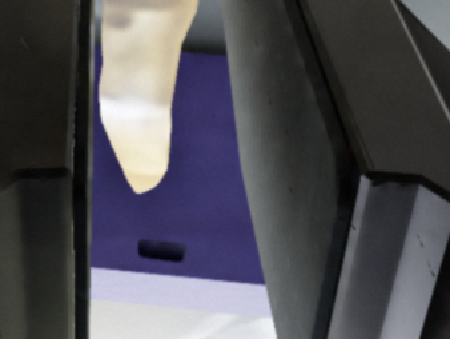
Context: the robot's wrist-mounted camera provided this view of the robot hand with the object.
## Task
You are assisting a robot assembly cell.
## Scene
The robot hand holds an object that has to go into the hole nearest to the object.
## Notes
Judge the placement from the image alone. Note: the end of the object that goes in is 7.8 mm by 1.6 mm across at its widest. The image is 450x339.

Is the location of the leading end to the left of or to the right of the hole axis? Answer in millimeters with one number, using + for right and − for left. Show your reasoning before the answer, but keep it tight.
Leading end at [139, 192], hole at [162, 250]
Gap along the axis ≈ 19.9 mm
Pushed straight in, it lands at [135, 226]
Its miss has a component of 30.9 px left
Scale that way ≈ 5.0 px/mm
Offset = 30.9 / 5.0 = 6.2 mm
=> -6.2
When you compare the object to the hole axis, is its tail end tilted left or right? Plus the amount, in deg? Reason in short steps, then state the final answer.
Leading end at [139, 192]
50 mm back along its center line: [150, 63]
If it were straight, that would be at [155, 68]
The difference has a component of 6.3 px left
At about 6.93 px/mm, that's 6.3 / 6.93 = 0.9 mm
Its tail end leans asin(0.9 / 50) = 1° that way, so its leading end points right
=> 1 degree left
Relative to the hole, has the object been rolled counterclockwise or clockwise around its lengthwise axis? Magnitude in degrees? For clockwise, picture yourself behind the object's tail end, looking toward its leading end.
3 degrees clockwise
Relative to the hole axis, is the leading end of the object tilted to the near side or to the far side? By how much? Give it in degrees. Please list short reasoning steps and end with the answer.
If it were straight, the object would be seen about 20° from end-on
It's seen about 21° from end-on
Its tail end leans 21 - 20 = 1° to the far side, so its leading end points to the near side
=> 1 degree to the near side
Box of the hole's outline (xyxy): [137, 239, 186, 261]
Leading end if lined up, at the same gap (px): [169, 217]
